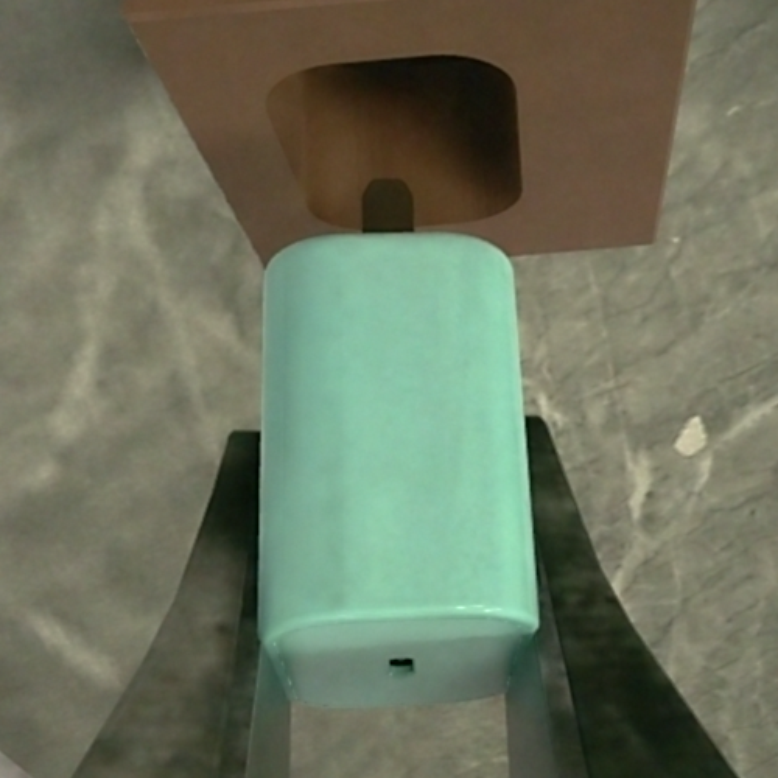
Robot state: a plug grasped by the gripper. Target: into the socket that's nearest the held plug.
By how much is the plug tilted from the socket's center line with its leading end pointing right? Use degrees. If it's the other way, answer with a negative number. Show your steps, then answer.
Leading end at [388, 208]
50 mm back along its center line: [399, 595]
If it were straight, that would be at [409, 606]
The difference has a component of 9.2 px left
At about 8.94 px/mm, that's 9.2 / 8.94 = 1.0 mm
Its tail end leans asin(1.0 / 50) = 1° that way, so its leading end points right
=> +1
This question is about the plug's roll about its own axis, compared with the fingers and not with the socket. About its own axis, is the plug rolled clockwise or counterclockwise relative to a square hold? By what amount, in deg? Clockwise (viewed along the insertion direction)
1° counterclockwise
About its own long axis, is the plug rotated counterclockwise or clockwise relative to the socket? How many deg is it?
6° clockwise
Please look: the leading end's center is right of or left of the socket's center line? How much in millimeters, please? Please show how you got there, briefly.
Leading end at [388, 208], socket at [404, 153]
Gap along the axis ≈ 5.3 mm
Pushed straight in, it lands at [385, 170]
Its miss has a component of 19.1 px left
Scale that way ≈ 7.99 px/mm
Offset = 19.1 / 7.99 = 2.4 mm
=> 2.4 mm left
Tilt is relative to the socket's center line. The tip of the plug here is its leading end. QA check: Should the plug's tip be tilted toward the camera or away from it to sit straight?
The tip should be tilted 7° toward the camera.
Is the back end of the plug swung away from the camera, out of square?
No
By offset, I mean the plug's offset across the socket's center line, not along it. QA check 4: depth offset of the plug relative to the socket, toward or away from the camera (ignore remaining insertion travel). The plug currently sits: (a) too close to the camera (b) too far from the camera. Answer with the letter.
b
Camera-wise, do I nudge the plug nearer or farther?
nearer
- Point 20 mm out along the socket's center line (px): [412, 303]
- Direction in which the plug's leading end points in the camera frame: [-0.06, -0.91, 0.42]
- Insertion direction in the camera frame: [-0.08, -0.95, 0.31]
